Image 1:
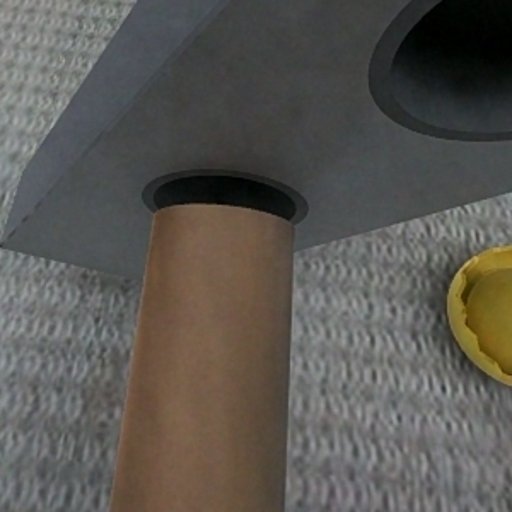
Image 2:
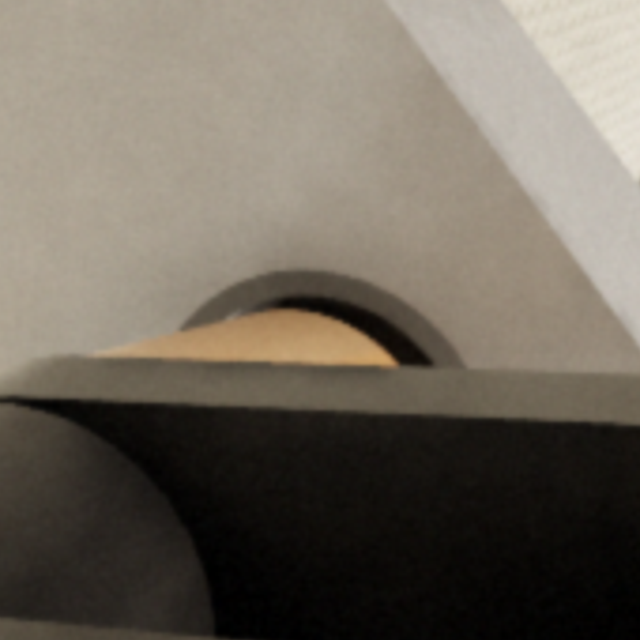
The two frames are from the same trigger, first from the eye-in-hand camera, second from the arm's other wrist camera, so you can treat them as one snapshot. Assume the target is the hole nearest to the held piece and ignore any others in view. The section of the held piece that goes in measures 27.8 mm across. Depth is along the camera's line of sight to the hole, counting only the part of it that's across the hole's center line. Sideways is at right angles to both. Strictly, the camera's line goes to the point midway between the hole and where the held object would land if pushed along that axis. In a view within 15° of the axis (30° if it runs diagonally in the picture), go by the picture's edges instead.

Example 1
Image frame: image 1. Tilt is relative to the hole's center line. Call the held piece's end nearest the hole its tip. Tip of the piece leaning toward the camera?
Yes
